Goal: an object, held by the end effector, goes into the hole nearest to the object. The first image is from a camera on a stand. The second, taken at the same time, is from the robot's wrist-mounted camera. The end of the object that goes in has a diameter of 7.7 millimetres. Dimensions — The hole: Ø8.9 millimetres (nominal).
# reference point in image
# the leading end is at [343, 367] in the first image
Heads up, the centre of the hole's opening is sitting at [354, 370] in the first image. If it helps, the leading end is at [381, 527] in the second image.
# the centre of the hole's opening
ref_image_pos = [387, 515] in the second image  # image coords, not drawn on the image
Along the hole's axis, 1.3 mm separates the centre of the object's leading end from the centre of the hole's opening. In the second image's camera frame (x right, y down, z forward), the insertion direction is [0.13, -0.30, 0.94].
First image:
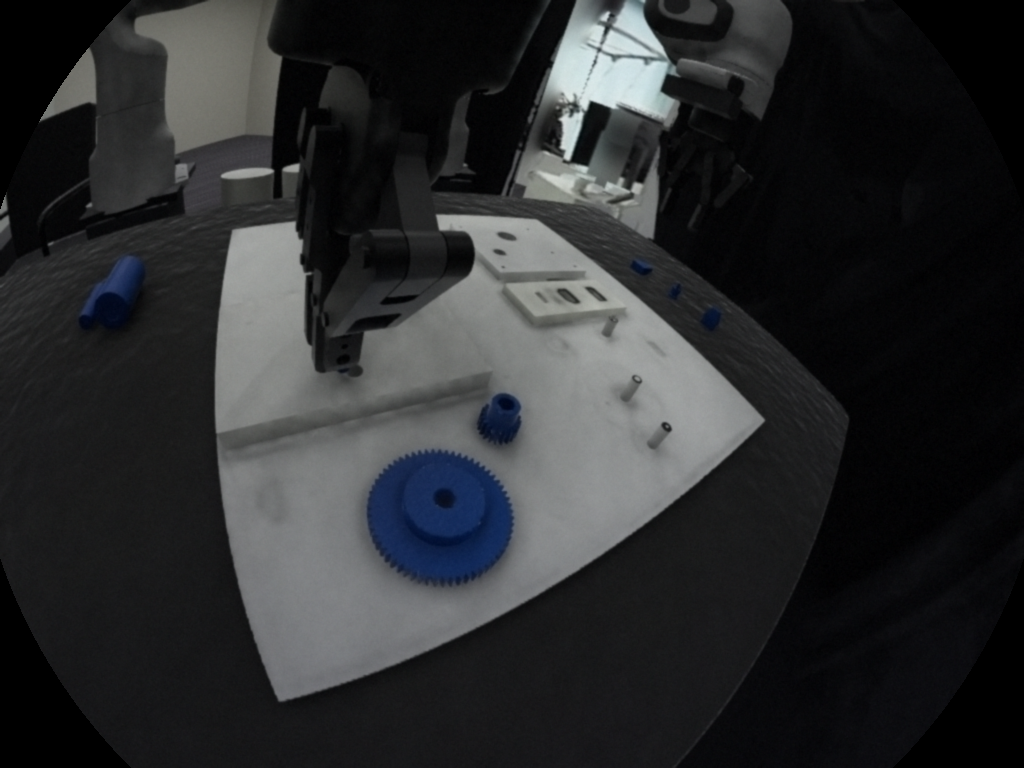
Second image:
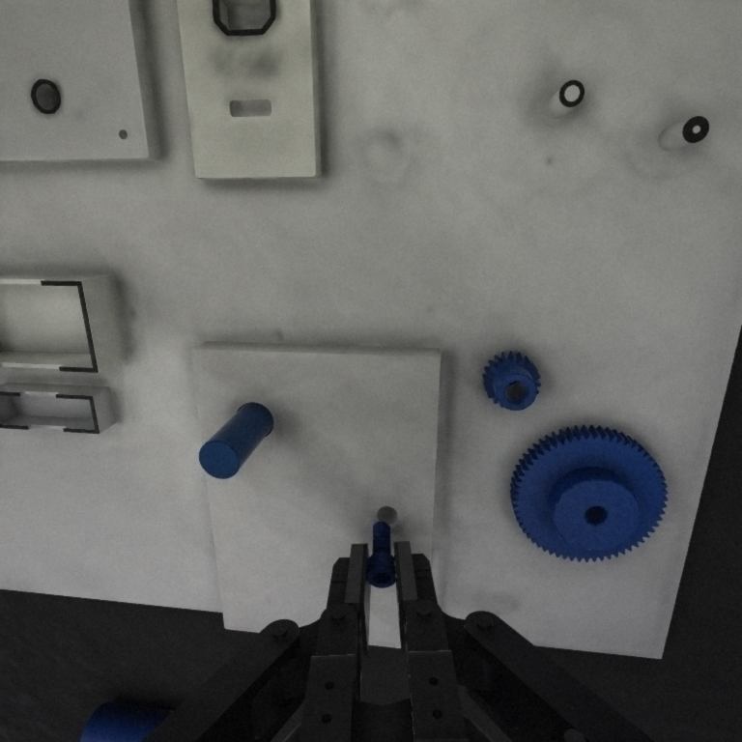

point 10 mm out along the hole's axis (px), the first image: [354, 355]
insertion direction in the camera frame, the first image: [-0.27, 0.70, 0.66]
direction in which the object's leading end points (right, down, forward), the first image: [-0.18, 0.57, 0.80]
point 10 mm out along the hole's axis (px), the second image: [384, 529]
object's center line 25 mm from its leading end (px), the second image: [381, 575]
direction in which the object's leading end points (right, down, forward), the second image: [0.02, -0.47, 0.88]
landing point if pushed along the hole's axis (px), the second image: [381, 525]
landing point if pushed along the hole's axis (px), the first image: [343, 369]
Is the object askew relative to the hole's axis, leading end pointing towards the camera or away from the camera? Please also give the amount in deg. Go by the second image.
towards, 9 deg
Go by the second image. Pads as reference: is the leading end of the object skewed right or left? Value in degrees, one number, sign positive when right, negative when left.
+1
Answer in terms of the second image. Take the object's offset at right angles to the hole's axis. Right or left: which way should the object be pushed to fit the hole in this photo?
It should be pushed to the right.
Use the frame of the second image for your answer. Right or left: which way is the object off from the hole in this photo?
It's off to the left.
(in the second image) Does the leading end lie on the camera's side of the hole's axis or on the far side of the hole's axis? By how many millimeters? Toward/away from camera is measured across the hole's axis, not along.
far side, 5.6 mm
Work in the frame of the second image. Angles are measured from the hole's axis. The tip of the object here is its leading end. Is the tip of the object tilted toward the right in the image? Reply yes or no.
no
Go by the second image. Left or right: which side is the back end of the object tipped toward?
Right
